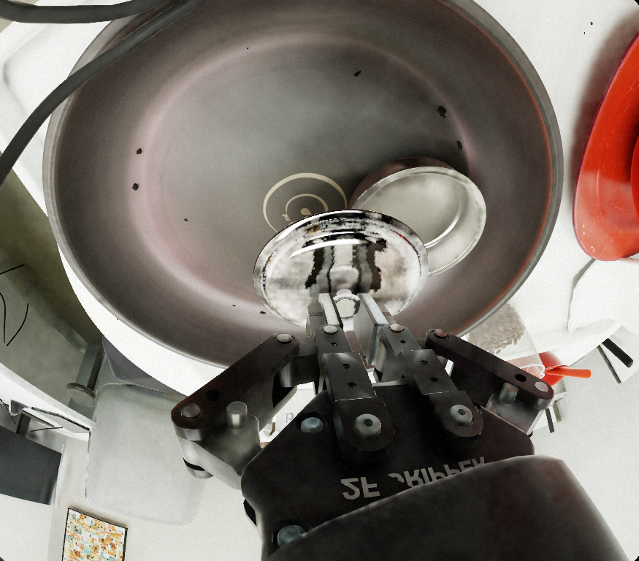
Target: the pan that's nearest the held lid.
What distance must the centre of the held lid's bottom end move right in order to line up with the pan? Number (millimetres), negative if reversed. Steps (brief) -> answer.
Leading end at (342, 281), pan at (307, 275)
Gap along the axis ≈ 6.0 mm
Pushed straight in, it lands at (341, 273)
Its miss has a component of 34.1 px right
Scale that way ≈ 1.78 px/mm
Offset = 34.1 / 1.78 = 19.2 mm
=> -19.2

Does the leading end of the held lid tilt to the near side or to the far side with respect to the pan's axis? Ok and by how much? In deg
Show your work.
If it were straight, the held lid would be seen about 51° from end-on
It's seen about 49° from end-on
Its rear end leans 51 - 49 = 2° to the near side, so its leading end points to the far side
=> far side, 2°

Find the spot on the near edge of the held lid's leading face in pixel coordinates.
(340, 208)

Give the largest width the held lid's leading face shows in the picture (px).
176 px

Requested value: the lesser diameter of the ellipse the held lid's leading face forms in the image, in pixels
120 px

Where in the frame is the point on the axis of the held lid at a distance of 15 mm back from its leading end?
(345, 303)

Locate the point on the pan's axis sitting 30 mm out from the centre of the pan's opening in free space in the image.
(308, 320)

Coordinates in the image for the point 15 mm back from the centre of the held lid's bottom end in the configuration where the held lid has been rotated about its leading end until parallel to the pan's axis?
(345, 303)
